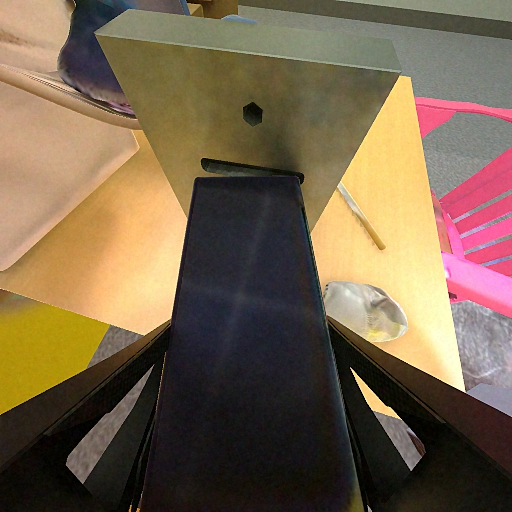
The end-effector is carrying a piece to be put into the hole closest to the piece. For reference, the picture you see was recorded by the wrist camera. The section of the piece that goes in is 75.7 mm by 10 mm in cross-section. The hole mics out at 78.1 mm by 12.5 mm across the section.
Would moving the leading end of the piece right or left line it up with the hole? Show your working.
Leading end at [246, 179], hole at [251, 172]
Gap along the axis ≈ 7.2 mm
Pushed straight in, it lands at [248, 172]
Its miss has a component of 2.9 px left
Scale that way ≈ 1.35 px/mm
Offset = 2.9 / 1.35 = 2.1 mm
So: Right
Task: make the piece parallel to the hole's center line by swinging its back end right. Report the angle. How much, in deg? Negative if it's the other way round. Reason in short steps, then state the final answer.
Leading end at [246, 179]
50 mm back along its center line: [248, 237]
If it were straight, that would be at [231, 236]
The difference has a component of 16.3 px right
At about 1.64 px/mm, that's 16.3 / 1.64 = 9.9 mm
Its back end leans asin(9.9 / 50) = 11° that way, so its leading end points left
So: -11
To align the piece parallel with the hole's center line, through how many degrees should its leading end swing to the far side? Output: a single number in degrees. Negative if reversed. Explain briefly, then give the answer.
Leading end at [246, 179]
50 mm back along its center line: [248, 237]
If it were straight, that would be at [231, 236]
The difference has a component of 2.9 px to the near side
At about 0.81 px/mm, that's 2.9 / 0.81 = 3.6 mm
Its back end leans asin(3.6 / 50) = 4° that way, so its leading end points to the far side
So: -4
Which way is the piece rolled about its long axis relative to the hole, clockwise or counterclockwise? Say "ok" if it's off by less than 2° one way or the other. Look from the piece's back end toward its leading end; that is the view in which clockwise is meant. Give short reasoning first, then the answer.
Across its leading end, its midline runs from [196, 180] to [296, 178]
Matched to the hole, that would run from [196, 179] to [296, 179]
So it's rolled about 1° counterclockwise
So: ok
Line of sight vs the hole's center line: 41°
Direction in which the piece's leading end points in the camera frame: [-0.04, -0.89, 0.45]
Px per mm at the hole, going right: 1.4
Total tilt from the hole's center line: 12°
